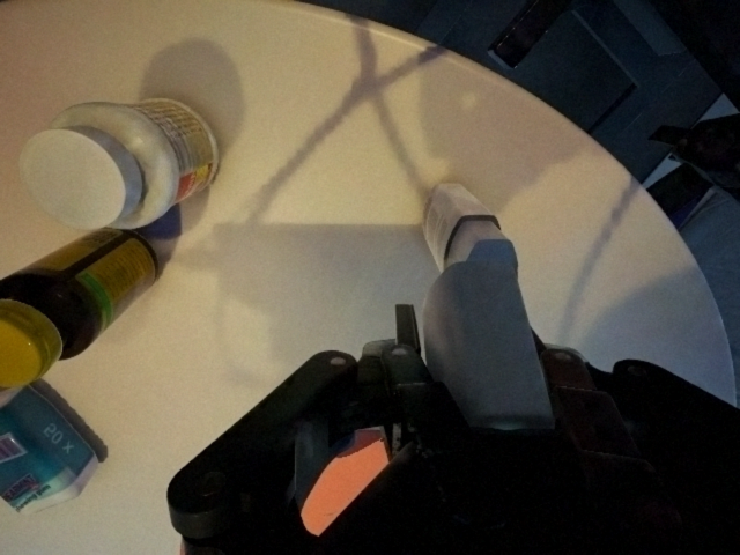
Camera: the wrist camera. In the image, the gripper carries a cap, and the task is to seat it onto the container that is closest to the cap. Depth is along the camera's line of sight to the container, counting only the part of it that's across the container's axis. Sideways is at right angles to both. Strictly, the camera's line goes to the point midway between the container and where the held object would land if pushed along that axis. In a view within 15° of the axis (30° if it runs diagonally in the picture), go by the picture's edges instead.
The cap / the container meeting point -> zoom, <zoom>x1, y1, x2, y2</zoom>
<zoom>240, 60, 640, 460</zoom>
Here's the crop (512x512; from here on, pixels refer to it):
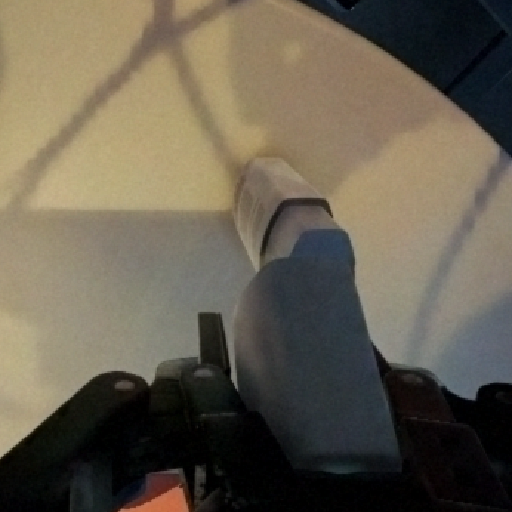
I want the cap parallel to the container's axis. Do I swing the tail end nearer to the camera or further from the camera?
Nearer
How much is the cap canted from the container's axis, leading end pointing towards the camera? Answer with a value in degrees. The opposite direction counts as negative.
24.0
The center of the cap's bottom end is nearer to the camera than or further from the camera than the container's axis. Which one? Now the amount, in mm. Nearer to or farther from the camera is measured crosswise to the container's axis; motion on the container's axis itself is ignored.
Nearer, 21.4 mm
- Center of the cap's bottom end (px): (290, 313)
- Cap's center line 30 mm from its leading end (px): (311, 428)
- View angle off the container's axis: 30.7°
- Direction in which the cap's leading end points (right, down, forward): [-0.01, -0.80, 0.60]
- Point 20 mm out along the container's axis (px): (335, 314)
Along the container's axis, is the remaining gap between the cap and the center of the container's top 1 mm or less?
No
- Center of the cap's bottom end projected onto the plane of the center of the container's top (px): (260, 250)
